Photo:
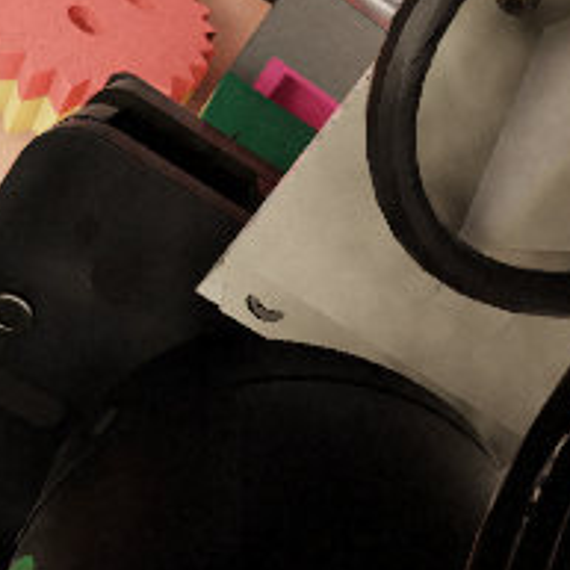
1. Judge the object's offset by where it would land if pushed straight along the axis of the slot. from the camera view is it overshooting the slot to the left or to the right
to the left
